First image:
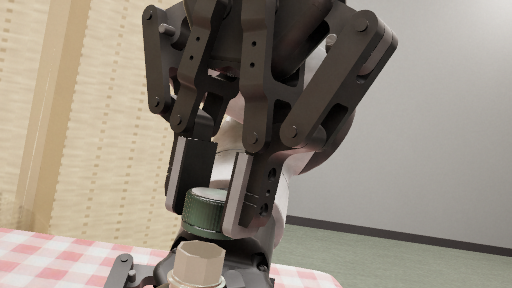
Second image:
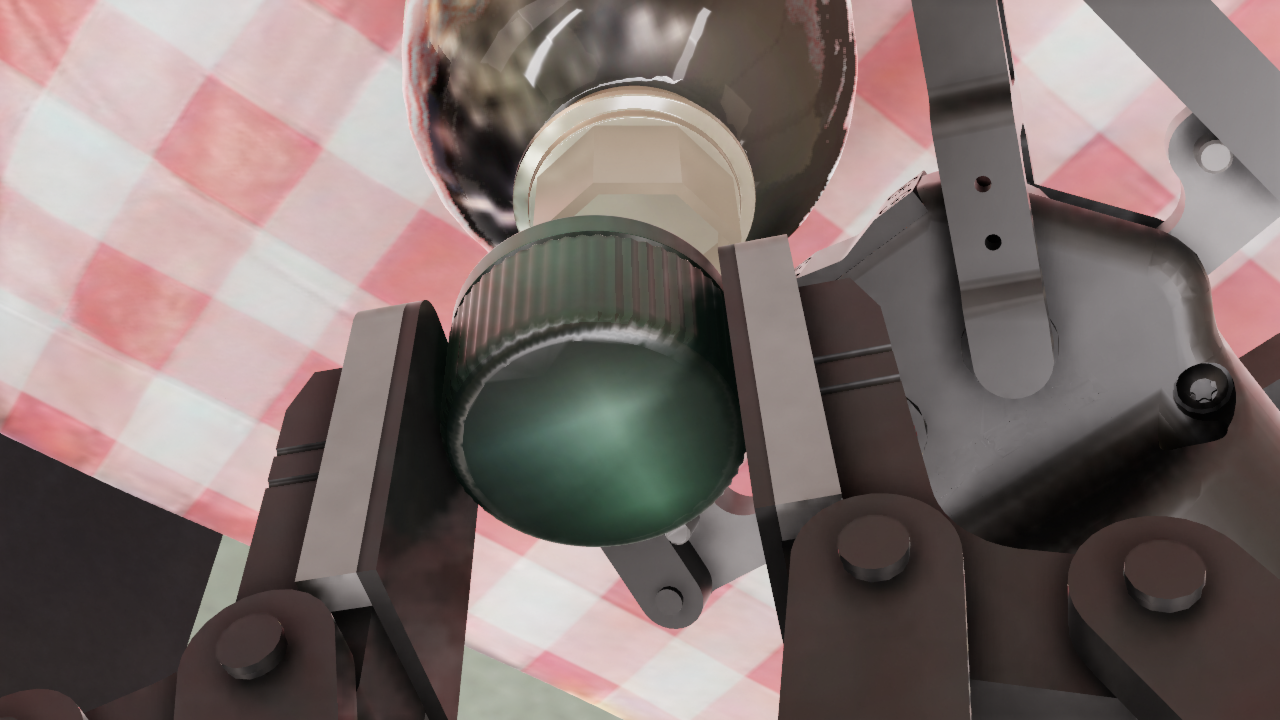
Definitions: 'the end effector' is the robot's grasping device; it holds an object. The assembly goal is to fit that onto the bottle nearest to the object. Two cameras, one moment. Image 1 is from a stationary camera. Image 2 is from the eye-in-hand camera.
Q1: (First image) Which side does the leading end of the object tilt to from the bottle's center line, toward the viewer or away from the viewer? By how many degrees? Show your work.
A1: If it were straight, the object would be seen about 72° from end-on
It's seen about 74° from end-on
Its tail end leans 74 - 72 = 2° away from the viewer, so its leading end points toward the viewer
=> Toward, 2 deg
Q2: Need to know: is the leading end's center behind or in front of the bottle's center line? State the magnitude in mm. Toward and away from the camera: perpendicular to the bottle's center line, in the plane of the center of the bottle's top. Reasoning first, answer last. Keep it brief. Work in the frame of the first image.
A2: The first image: leading end at [211, 229], bottle at [201, 249]
The second image: leading end at [595, 334], bottle at [636, 273]
Let g be the gap along the axis, d the offset away from the first image's camera, and s the offset to the right in the first image
s ≈ 2.9 mm
In the first image it looks 9.7 mm out along the axis: 0.94 g + 0.34 d = 9.7
In the second image it looks -4.4 mm across the axis (right is positive): 0.76 d - 0.65 s = -4.4
Solving: g = 11.5 mm, d = -3.3 mm
=> In front, 3.3 mm
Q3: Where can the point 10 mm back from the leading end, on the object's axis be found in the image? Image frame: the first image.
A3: [215, 209]
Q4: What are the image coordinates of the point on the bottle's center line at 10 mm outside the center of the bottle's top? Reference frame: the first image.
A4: [205, 229]
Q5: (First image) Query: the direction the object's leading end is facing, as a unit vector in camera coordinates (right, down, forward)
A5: [-0.19, 0.98, 0.07]
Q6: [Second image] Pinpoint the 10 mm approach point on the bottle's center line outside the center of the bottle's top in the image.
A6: [637, 324]
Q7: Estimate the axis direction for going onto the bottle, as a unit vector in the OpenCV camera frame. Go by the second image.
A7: [-0.02, -0.59, 0.81]
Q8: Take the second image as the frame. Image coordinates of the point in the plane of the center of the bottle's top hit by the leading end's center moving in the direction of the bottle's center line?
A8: [596, 274]
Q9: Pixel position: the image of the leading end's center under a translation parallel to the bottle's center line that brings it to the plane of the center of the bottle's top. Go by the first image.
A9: [207, 252]
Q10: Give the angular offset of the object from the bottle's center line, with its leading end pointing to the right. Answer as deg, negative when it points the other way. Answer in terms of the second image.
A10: 0
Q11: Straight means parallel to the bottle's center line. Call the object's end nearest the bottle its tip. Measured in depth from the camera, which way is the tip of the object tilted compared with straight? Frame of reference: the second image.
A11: Toward the camera
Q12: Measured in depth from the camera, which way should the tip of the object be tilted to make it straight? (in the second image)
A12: Away from the camera
